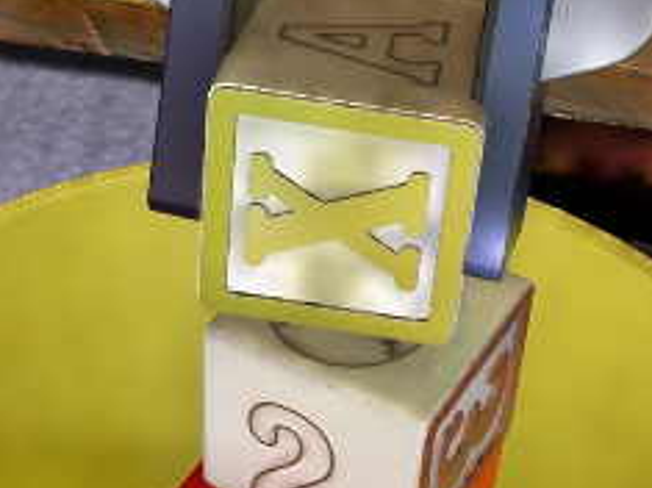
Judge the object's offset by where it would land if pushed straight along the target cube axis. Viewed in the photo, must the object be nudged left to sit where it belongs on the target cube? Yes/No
No
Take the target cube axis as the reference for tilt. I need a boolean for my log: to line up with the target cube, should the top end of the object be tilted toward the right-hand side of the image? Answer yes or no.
no
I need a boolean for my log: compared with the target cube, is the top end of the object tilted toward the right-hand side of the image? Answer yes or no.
yes
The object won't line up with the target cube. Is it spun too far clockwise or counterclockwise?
It's spun 22° too far counterclockwise.
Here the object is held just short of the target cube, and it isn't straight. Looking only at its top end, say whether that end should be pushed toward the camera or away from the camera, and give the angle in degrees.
Toward the camera, 10°
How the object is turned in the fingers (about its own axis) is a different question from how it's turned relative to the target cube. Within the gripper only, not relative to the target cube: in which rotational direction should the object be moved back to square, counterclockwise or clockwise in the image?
Clockwise
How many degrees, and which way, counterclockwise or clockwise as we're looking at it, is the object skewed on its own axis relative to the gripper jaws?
6 degrees counterclockwise
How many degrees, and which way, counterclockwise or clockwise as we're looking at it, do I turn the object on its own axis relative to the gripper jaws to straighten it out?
6 degrees clockwise
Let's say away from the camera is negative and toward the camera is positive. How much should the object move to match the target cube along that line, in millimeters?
+1.3 mm
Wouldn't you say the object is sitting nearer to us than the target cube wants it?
No
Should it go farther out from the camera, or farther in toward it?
Farther in toward the camera, 1.3 mm.
